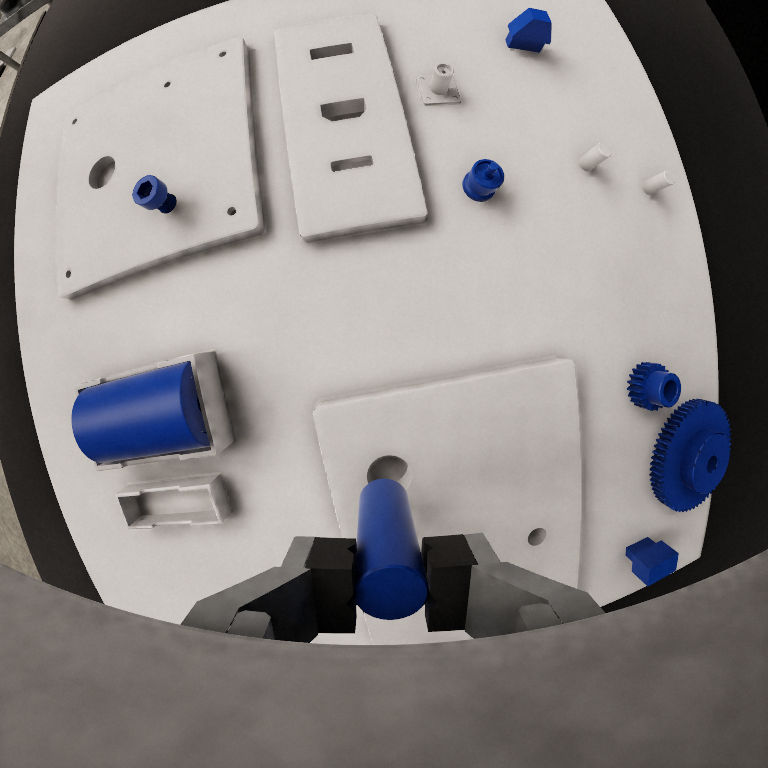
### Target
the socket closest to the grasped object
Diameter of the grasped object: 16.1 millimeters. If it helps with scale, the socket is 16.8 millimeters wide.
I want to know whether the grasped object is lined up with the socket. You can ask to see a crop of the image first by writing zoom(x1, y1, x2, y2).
zoom(260, 430, 470, 640)
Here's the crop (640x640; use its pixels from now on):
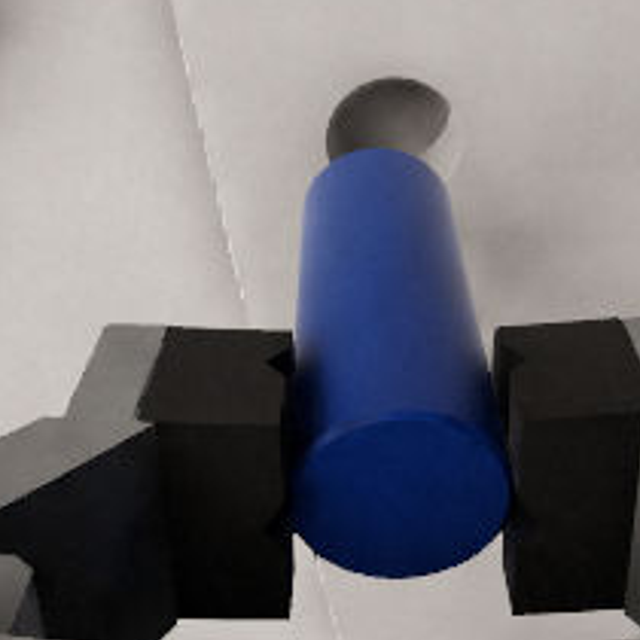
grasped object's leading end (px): [377, 214]
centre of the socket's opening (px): [394, 141]
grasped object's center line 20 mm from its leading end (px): [384, 305]
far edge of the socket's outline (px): [401, 202]
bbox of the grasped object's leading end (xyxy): [302, 146, 451, 279]
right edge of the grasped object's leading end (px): [451, 206]
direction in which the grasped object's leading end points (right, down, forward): [-0.04, -0.13, 0.99]
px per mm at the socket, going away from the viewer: 7.4
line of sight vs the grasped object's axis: 25 degrees
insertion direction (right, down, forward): [-0.04, -0.13, 0.99]
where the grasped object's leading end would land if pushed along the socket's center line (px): [371, 144]
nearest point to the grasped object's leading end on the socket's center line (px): [404, 211]
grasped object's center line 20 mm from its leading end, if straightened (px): [384, 303]
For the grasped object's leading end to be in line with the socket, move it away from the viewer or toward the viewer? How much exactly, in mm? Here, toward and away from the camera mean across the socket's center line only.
0.0 mm
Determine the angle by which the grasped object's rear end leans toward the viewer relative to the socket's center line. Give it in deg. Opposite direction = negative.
-1
